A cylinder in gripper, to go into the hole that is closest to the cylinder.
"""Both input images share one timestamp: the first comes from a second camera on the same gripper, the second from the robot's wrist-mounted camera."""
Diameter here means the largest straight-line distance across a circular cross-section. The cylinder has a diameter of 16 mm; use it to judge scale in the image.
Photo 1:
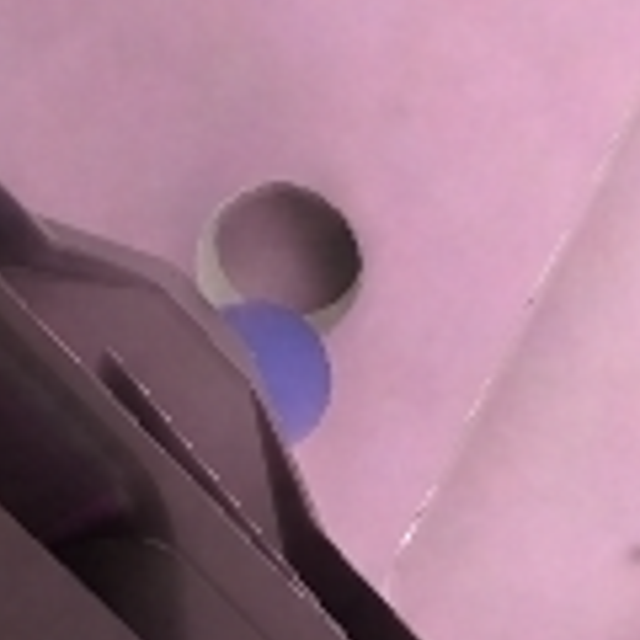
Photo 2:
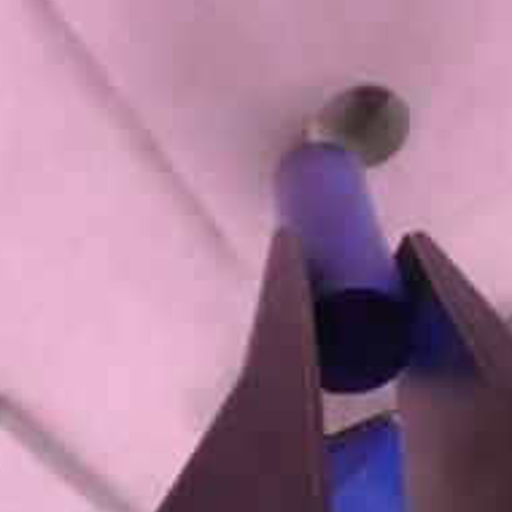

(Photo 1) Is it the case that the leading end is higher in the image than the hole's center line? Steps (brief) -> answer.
Leading end at (256, 377), hole at (278, 265)
Gap along the axis ≈ 4.9 mm
Pushed straight in, it lands at (261, 365)
Its miss has a component of 100.2 px toward the bottom of the picture
Scale that way ≈ 9.37 px/mm
Offset = 100.2 / 9.37 = 10.7 mm
Answer: no
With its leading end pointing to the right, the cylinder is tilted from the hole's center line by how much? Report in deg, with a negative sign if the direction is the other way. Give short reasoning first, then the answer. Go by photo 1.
Leading end at (256, 377)
10 mm back along its center line: (227, 388)
If it were straight, that would be at (245, 403)
The difference has a component of 18.2 px to the left
At about 10.29 px/mm, that's 18.2 / 10.29 = 1.8 mm
Its tail end leans asin(1.8 / 10) = 10° that way, so its leading end points to the right
Answer: +10
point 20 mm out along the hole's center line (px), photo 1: (256, 308)
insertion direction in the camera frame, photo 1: [0.19, -0.23, 0.96]
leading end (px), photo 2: (317, 184)
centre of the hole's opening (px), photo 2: (360, 128)
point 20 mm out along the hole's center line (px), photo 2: (384, 200)
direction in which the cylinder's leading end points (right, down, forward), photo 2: [0.05, -0.24, 0.97]
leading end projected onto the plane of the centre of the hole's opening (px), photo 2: (313, 167)
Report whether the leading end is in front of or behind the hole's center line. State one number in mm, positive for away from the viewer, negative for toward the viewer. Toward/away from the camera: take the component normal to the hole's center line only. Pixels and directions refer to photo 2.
+5.1
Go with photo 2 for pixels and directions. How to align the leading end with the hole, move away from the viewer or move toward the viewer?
toward
